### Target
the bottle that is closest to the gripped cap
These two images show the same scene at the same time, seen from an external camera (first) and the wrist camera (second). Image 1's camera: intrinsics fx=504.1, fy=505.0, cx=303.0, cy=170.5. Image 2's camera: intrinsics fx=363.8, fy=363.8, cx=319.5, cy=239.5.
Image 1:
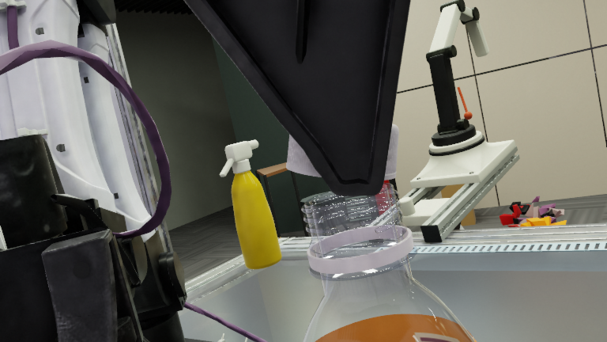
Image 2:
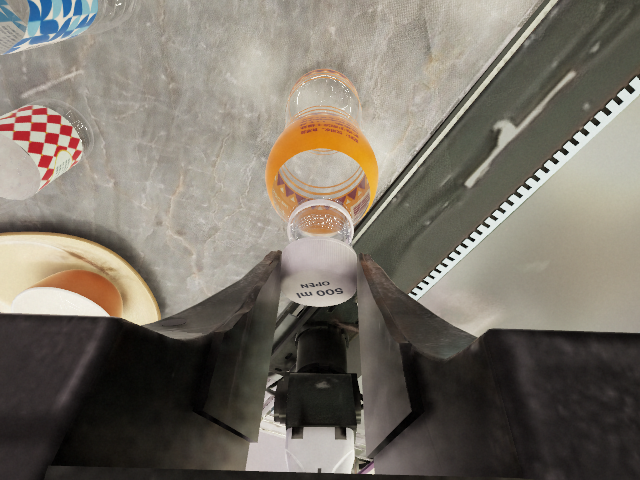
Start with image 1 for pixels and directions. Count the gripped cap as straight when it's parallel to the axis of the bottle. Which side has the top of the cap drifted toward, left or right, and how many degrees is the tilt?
Right, 17°
